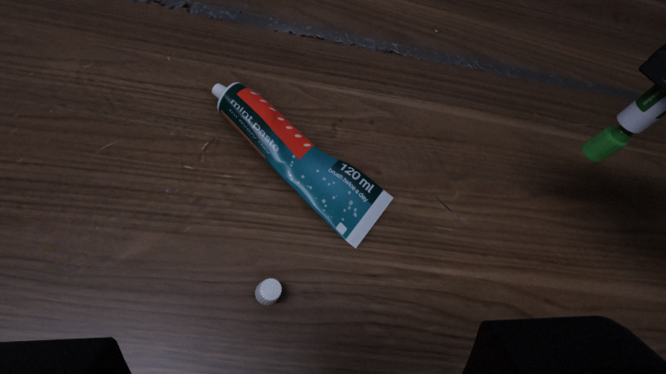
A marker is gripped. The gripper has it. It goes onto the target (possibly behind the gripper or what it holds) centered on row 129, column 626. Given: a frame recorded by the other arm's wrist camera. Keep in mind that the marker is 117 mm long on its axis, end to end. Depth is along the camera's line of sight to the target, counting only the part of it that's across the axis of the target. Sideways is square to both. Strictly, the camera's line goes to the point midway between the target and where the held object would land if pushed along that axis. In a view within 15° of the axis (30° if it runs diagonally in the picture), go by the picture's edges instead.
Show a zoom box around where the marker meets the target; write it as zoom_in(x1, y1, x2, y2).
zoom_in(566, 60, 666, 160)
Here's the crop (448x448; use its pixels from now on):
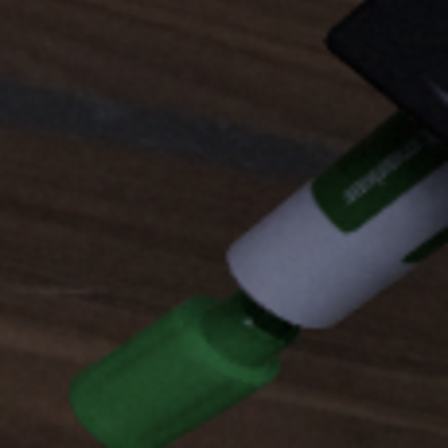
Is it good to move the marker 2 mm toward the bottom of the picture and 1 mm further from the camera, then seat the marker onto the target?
Not yet. Tilt the marker's tail end 4° toward the bottom of the picture and 4° nearer to the camera, pivoting on its leading end. Then make that move, and guide it straight on.
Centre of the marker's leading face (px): (279, 286)
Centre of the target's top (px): (270, 313)
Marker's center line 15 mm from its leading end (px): (376, 212)
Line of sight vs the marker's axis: 66°
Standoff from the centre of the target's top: 4 mm
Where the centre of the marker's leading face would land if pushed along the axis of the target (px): (252, 303)
